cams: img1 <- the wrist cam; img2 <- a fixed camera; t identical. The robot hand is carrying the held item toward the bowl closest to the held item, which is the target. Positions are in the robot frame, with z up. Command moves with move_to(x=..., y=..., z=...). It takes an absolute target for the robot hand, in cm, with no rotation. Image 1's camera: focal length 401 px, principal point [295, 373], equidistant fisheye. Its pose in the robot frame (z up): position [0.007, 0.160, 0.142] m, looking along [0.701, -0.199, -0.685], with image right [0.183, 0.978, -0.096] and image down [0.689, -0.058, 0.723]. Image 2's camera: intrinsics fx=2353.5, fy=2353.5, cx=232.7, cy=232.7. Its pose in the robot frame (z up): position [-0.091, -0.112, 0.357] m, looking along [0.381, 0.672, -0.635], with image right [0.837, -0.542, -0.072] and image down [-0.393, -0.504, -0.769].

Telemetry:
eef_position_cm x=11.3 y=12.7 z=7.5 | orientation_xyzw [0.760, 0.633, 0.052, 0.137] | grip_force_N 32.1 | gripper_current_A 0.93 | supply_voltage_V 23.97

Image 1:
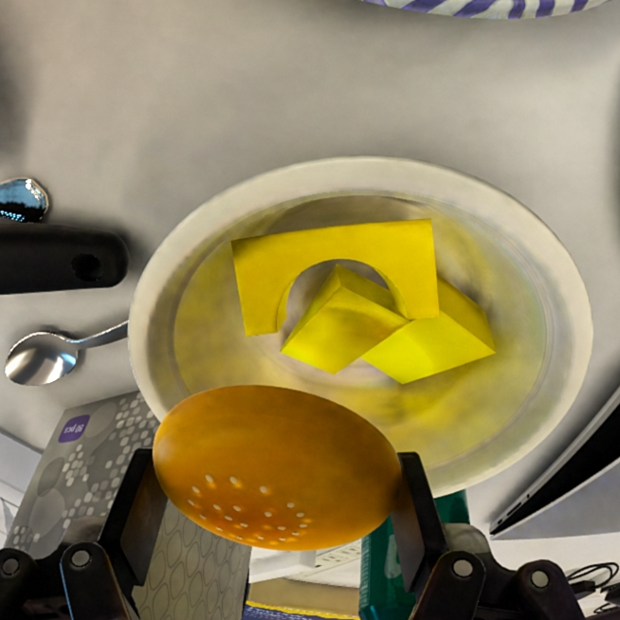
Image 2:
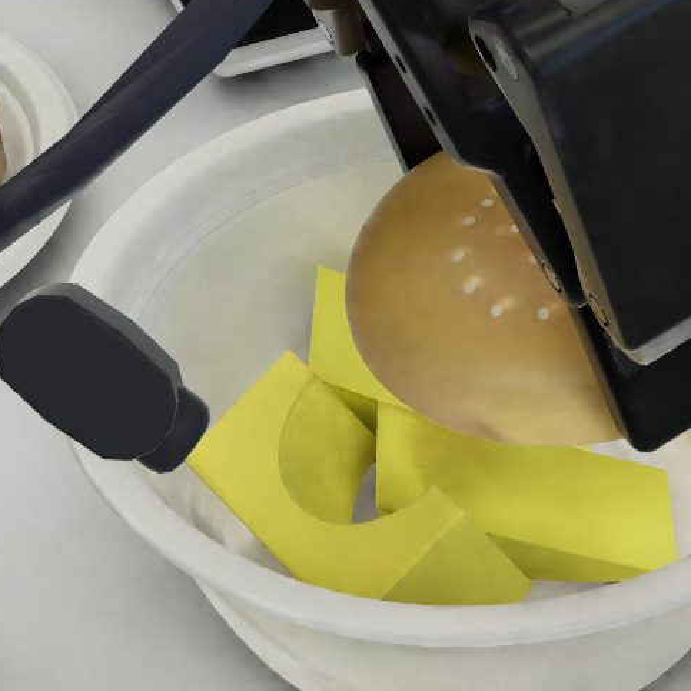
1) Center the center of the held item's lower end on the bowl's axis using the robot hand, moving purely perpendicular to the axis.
move_to(x=11.0, y=15.3, z=7.5)
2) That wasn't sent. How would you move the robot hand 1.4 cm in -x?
move_to(x=9.9, y=12.7, z=7.5)
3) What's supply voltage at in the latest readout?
23.97 V
